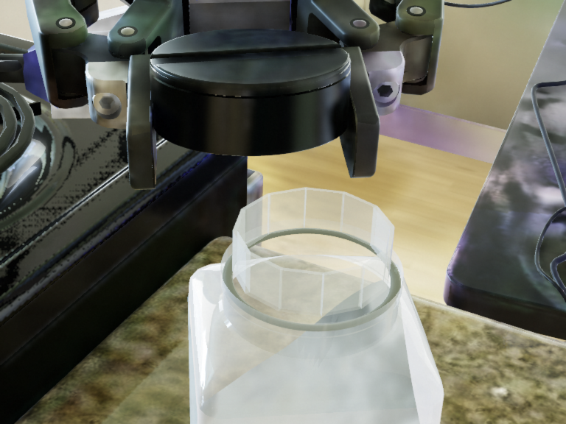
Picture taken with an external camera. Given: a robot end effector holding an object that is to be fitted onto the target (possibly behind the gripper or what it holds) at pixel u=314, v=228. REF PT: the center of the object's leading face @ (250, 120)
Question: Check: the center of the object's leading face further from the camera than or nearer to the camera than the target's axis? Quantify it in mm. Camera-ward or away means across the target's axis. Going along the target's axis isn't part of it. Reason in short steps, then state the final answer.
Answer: Lower end at (250, 120), target at (314, 228)
Gap along the axis ≈ 37.5 mm
Pushed straight on, it lands at (249, 232)
Its miss has a component of 6.4 px nearer to the camera
Scale that way ≈ 1.8 px/mm
Offset = 6.4 / 1.8 = 3.6 mm
=> 3.6 mm nearer
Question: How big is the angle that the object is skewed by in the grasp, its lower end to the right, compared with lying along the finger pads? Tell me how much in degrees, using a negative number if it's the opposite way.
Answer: 0
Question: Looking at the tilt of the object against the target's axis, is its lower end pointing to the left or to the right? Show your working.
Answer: Lower end at (250, 120)
10 mm back along its center line: (250, 86)
If it were straight, that would be at (251, 88)
The difference has a component of 1.0 px to the left
At about 3.61 px/mm, that's 1.0 / 3.61 = 0.3 mm
Its tail end leans asin(0.3 / 10) = 2° that way, so its lower end points to the right
=> Right
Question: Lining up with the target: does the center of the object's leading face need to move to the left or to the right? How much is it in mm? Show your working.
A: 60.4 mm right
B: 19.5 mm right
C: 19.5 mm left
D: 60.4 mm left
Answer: Lower end at (250, 120), target at (314, 228)
Gap along the axis ≈ 37.5 mm
Pushed straight on, it lands at (249, 232)
Its miss has a component of 65.0 px to the left
Scale that way ≈ 3.33 px/mm
Offset = 65.0 / 3.33 = 19.5 mm
=> B
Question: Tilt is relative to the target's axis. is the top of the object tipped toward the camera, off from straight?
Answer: no
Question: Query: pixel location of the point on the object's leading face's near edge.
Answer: (246, 156)
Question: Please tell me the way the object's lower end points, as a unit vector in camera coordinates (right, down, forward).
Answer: [0.00, 0.91, 0.41]
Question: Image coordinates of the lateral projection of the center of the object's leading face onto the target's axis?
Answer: (320, 117)
